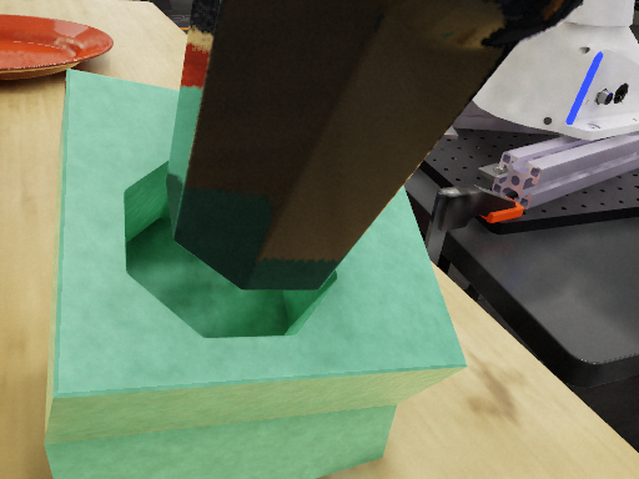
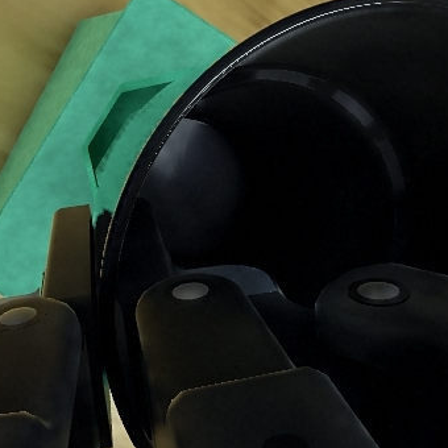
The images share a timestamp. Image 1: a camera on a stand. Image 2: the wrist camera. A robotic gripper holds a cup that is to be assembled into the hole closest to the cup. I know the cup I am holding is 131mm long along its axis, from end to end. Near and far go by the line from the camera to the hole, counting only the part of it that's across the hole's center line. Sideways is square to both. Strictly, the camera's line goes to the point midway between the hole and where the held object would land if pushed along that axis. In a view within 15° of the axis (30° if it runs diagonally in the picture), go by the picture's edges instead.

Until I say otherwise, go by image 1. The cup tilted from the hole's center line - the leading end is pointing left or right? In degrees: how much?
right, 6°

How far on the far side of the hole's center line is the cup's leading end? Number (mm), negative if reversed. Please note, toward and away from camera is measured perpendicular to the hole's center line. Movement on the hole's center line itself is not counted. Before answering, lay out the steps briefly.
Leading end at [260, 217], hole at [236, 236]
Gap along the axis ≈ 5.9 mm
Pushed straight in, it lands at [253, 228]
Its miss has a component of 15.8 px to the far side
Scale that way ≈ 2.74 px/mm
Offset = 15.8 / 2.74 = 5.8 mm
Answer: 5.8
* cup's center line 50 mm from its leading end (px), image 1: [330, 63]
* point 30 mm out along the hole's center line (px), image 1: [276, 170]
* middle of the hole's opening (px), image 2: [177, 163]
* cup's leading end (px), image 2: [177, 183]
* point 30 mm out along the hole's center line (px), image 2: [185, 166]
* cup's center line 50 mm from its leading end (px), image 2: [220, 206]
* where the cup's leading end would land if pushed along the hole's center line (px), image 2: [176, 182]

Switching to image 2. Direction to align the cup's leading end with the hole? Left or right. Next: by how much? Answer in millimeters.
right, 0.3 mm
